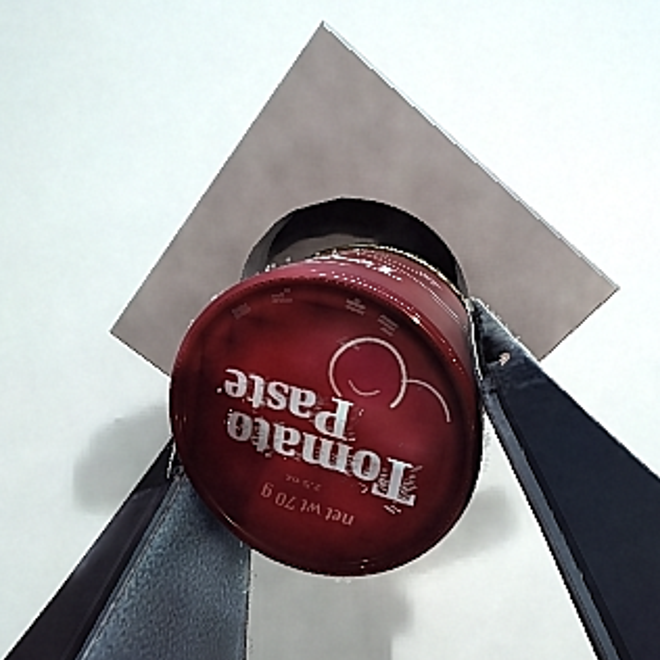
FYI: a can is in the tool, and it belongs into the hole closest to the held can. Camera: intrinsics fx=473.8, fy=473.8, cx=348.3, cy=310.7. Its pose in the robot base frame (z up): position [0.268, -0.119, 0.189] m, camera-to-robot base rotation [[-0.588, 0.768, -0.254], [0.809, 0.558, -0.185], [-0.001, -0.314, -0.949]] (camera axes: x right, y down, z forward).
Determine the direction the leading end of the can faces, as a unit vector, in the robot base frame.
[-0.54, -0.08, -0.84]
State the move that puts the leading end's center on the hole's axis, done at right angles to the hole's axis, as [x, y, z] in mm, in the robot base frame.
[-3.6, -6.9, 4.6]
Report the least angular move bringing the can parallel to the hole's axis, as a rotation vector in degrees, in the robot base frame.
[-9, 0, 6]
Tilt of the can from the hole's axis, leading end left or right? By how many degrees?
Right, 10°
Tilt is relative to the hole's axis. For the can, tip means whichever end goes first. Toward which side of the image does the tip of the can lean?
Right
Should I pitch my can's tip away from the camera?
No.
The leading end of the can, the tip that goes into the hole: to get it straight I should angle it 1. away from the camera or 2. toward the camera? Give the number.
2
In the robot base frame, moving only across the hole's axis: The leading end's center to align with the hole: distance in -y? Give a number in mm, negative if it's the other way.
6.9
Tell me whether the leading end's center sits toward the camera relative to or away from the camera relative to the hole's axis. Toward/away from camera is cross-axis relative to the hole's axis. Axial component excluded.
Away
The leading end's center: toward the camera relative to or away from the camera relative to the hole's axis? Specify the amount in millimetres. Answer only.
Away, 7.6 mm
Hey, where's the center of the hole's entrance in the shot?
(353, 316)
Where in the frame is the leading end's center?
(365, 361)
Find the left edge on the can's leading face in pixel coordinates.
(259, 331)
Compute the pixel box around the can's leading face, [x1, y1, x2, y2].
[257, 242, 487, 468]
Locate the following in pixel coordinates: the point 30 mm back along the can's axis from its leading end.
(326, 412)
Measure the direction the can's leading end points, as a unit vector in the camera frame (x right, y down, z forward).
[0.26, -0.20, 0.95]
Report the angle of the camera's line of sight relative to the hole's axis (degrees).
19°
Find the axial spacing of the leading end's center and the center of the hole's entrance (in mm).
7.3 mm
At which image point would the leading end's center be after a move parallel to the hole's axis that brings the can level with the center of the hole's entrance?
(367, 349)
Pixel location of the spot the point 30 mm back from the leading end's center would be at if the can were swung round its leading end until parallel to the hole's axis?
(354, 430)
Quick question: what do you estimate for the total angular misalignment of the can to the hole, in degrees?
11°
